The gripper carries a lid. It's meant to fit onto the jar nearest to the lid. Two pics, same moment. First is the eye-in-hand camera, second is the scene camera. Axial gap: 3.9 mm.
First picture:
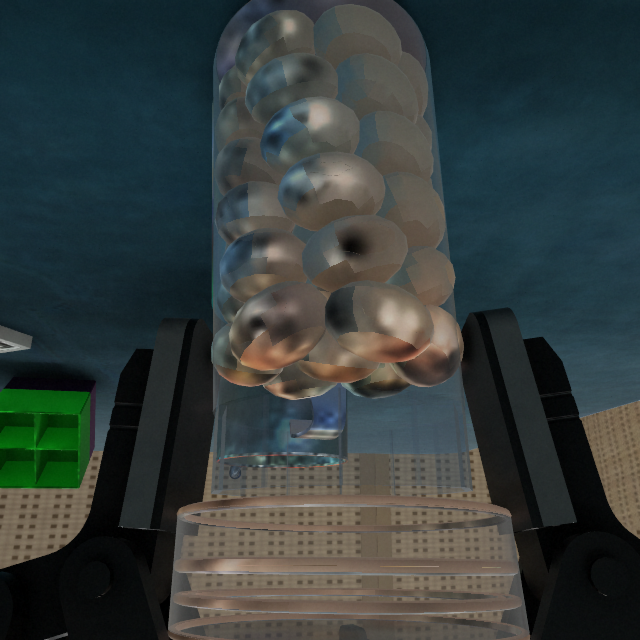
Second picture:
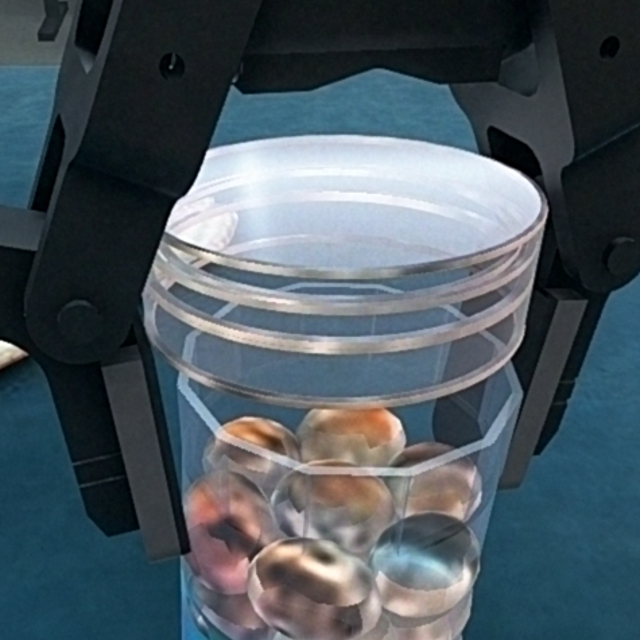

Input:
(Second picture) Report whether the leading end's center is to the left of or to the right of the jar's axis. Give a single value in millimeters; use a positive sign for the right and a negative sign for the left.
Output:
-2.9
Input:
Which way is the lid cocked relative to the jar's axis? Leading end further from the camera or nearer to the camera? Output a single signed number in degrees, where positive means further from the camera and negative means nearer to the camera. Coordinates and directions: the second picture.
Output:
-4
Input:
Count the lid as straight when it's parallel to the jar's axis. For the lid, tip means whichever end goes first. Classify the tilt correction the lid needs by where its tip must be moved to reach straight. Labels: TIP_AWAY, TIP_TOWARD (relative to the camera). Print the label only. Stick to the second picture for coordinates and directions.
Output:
TIP_AWAY
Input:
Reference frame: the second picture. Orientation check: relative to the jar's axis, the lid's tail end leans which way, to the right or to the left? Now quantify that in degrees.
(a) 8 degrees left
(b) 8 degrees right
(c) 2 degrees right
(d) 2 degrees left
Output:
d
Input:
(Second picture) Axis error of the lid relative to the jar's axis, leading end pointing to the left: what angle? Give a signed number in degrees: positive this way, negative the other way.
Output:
-2
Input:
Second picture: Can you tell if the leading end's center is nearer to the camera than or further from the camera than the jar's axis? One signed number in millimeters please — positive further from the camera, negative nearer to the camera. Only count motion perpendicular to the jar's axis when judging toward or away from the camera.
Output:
8.1
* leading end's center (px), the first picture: (342, 513)
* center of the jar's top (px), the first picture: (341, 492)
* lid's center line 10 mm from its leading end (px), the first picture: (342, 578)
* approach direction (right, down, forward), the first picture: [-0.01, -0.94, 0.34]
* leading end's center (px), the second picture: (333, 309)
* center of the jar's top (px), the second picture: (348, 363)
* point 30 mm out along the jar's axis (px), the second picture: (367, 153)
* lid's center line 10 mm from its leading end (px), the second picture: (334, 245)
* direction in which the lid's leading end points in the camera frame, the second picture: [0.00, 0.81, 0.59]
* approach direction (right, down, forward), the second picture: [-0.03, 0.76, 0.64]
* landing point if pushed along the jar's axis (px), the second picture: (331, 332)
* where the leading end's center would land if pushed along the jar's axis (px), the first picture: (341, 490)
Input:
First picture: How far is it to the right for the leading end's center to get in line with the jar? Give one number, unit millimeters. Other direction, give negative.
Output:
-0.1
